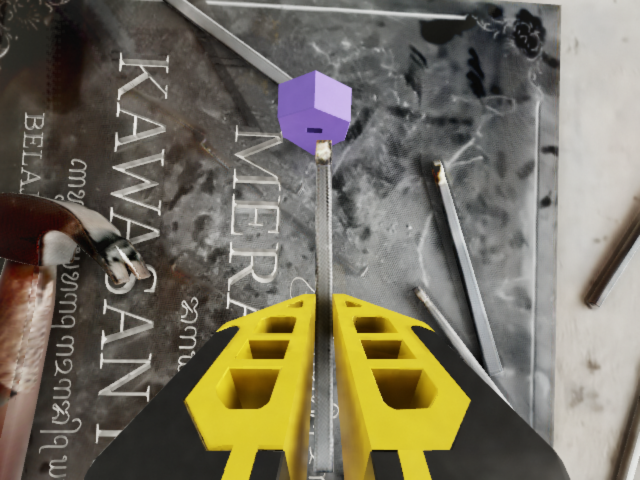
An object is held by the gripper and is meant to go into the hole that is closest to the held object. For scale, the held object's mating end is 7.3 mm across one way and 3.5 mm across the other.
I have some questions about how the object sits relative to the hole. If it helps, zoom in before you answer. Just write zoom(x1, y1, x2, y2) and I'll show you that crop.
zoom(220, 10, 410, 200)
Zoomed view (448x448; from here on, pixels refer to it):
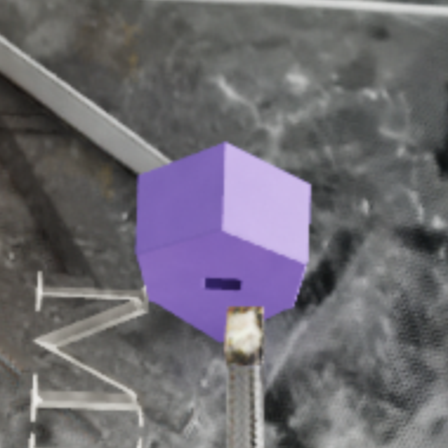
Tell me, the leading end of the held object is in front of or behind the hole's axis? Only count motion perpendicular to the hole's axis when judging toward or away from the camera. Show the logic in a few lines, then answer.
Leading end at (245, 307), hole at (221, 284)
Gap along the axis ≈ 15.6 mm
Pushed straight in, it lands at (247, 222)
Its miss has a component of 62.5 px toward the viewer
Scale that way ≈ 2.69 px/mm
Offset = 62.5 / 2.69 = 23.2 mm
Answer: In front
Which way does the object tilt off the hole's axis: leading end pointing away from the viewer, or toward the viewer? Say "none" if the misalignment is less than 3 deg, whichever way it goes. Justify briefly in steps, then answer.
If it were straight, the object would be seen about 65° from end-on
It's seen about 64° from end-on
Its rear end leans 65 - 64 = 1° toward the viewer, so its leading end points away from the viewer
Answer: none
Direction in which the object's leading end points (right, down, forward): [0.00, -1.00, 0.04]
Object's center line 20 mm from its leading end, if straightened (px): (241, 416)
